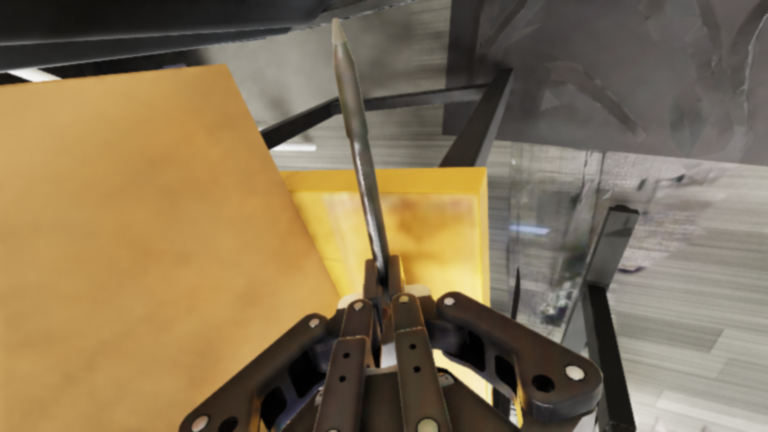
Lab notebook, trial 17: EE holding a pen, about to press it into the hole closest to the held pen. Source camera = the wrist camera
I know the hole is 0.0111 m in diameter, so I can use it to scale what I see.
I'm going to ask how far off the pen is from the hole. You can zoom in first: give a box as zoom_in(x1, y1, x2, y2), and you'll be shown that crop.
zoom_in(330, 230, 430, 330)
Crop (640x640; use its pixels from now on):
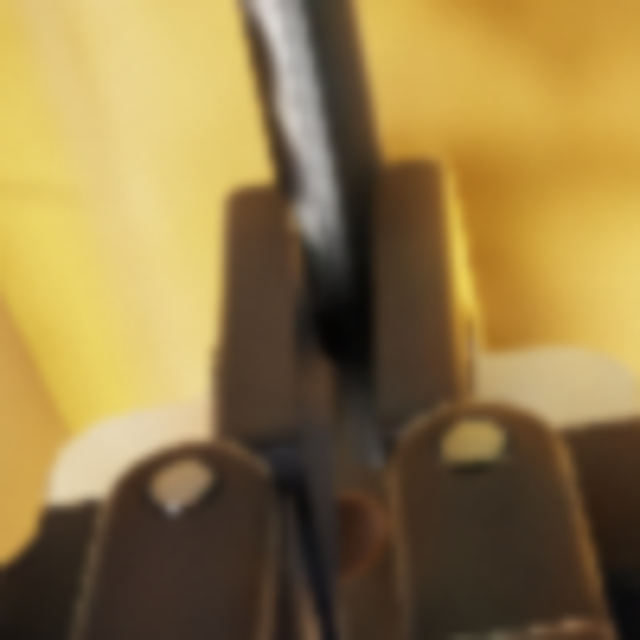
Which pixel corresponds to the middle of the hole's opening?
(326, 541)
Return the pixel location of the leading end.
(384, 447)
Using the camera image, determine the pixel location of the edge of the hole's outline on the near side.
(340, 579)
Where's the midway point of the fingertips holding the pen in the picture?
(355, 266)
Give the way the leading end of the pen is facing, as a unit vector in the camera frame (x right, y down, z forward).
[0.17, 0.93, 0.33]
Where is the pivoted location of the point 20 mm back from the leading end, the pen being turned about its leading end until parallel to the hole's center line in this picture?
(315, 274)
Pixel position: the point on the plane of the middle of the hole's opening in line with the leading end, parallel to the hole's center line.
(420, 538)
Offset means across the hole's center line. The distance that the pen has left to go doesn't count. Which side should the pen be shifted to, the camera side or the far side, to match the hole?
The far side, 4.9 mm.
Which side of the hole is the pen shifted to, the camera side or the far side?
The camera side, 4.9 mm.
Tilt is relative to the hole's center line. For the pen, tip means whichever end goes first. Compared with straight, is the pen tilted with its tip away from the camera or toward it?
It's tilted with its tip toward the camera.
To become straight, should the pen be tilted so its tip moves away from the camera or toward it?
It should be tilted so its tip moves away from the camera.
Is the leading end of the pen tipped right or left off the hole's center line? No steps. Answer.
Left
